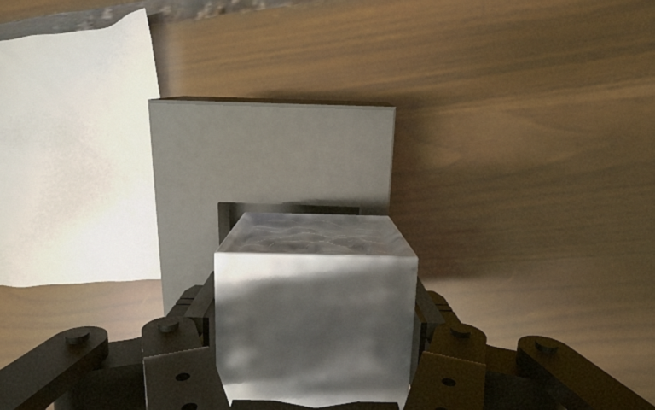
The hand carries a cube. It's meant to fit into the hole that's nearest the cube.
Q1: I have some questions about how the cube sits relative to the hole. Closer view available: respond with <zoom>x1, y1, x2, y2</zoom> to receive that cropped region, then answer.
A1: <zoom>120, 30, 500, 410</zoom>
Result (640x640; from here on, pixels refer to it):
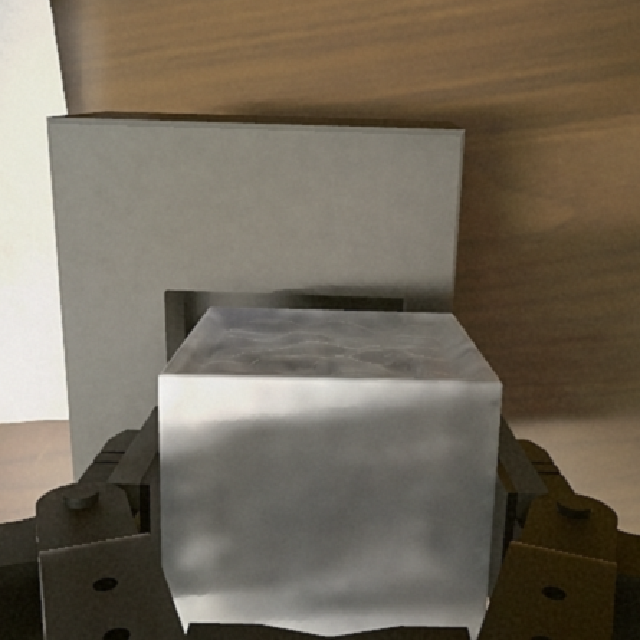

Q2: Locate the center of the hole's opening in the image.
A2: (284, 401)

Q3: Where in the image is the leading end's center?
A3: (328, 420)

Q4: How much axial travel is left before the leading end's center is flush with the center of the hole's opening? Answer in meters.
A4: 0.008 m

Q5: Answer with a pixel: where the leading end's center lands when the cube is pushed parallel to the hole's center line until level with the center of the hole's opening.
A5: (330, 405)

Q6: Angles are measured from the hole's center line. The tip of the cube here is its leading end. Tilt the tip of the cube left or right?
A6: Right

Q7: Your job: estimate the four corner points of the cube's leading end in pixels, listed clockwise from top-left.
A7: (208, 306), (453, 312), (441, 527), (209, 523)

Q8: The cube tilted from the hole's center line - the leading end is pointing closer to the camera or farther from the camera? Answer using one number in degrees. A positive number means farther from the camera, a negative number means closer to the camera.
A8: +5

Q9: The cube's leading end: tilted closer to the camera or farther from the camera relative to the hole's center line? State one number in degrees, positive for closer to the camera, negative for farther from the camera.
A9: -5

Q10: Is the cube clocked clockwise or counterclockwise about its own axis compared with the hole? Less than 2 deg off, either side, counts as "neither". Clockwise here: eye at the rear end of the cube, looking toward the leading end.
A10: neither

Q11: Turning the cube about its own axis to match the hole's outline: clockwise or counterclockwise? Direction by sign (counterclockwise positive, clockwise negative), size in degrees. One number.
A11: 0

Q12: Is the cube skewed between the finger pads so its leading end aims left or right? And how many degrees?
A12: 0 deg
